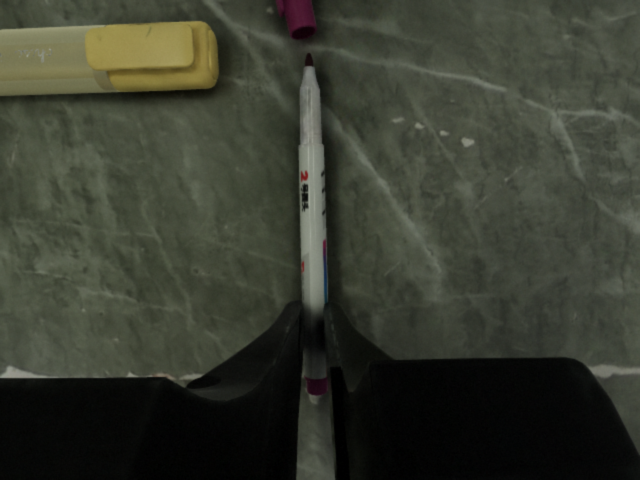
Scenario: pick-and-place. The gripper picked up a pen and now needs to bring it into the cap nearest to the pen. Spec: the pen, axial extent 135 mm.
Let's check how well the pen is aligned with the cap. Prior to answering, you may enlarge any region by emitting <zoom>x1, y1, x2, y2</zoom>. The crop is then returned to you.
<zoom>220, 0, 380, 160</zoom>
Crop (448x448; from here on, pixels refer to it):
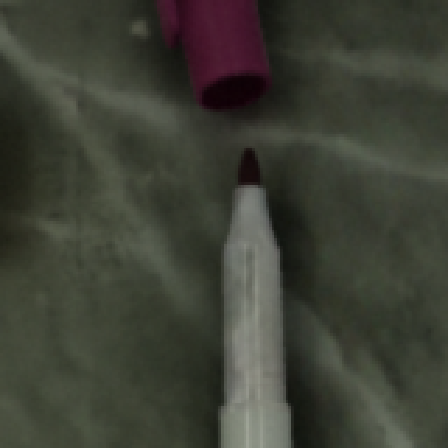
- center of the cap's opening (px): x=234, y=92
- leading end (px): x=248, y=148
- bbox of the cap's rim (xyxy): [201, 74, 266, 109]
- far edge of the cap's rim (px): x=237, y=107
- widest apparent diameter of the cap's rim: 67 px
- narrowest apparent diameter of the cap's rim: 31 px
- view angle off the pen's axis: 67°
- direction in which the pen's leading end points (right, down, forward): [-0.02, -1.00, -0.08]
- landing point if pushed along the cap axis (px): x=234, y=85

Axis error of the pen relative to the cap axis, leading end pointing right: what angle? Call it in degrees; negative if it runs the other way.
11

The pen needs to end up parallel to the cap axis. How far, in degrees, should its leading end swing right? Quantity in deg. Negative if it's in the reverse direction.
-11

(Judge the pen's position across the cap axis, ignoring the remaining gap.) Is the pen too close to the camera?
Yes.

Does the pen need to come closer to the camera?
No.
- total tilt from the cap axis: 12°
